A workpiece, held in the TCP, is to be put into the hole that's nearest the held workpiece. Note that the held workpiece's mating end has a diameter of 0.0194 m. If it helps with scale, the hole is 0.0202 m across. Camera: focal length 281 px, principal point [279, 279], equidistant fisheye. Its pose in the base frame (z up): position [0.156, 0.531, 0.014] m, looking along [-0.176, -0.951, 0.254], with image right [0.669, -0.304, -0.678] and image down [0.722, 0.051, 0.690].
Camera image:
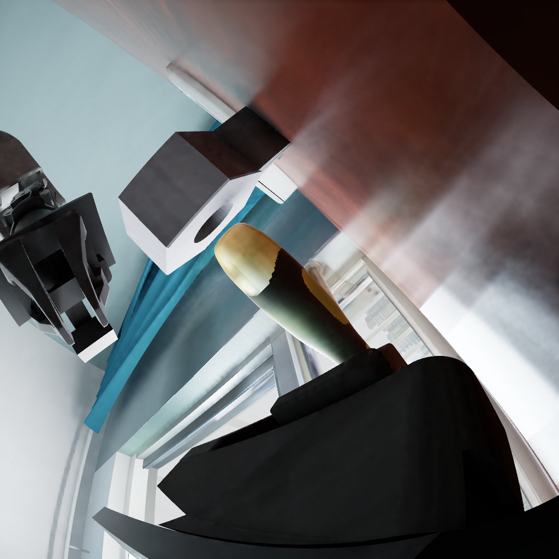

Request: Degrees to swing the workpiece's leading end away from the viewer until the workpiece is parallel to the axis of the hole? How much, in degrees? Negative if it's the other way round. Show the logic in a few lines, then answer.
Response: If it were straight, the workpiece would be seen about 80° from end-on
It's seen about 81° from end-on
Its tail end leans 81 - 80 = 1° away from the viewer, so its leading end points toward the viewer
=> 1
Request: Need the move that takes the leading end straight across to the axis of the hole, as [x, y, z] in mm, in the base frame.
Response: [-1.0, -3.5, 0.6]
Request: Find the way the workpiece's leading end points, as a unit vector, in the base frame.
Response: [-0.96, 0.28, 0.00]
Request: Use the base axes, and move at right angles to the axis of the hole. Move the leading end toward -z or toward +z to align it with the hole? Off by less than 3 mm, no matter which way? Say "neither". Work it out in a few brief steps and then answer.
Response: Move toward the bottom of the picture ≈ -0.4 mm, along [0.07, 0.26, 0.96]
Move away from the viewer ≈ 3.7 mm, along [-0.26, -0.93, 0.27]
z: -0.4 × 0.96 + 3.7 × 0.27 = 0.6 mm
=> neither
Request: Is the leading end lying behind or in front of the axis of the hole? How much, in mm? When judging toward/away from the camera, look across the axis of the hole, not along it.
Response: 3.7 mm in front
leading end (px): [224, 233]
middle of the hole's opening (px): [213, 222]
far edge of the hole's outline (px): [218, 226]
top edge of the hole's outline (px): [233, 202]
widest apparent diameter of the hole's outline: 56 px
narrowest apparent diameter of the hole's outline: 12 px
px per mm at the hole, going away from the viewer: 0.6
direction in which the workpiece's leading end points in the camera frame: [-0.73, -0.68, -0.10]
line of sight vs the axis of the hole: 77°
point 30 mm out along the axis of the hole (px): [274, 279]
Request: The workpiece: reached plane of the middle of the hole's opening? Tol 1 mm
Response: no
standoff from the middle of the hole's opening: 6.3 mm
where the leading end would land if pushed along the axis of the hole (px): [211, 221]
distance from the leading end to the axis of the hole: 3.7 mm
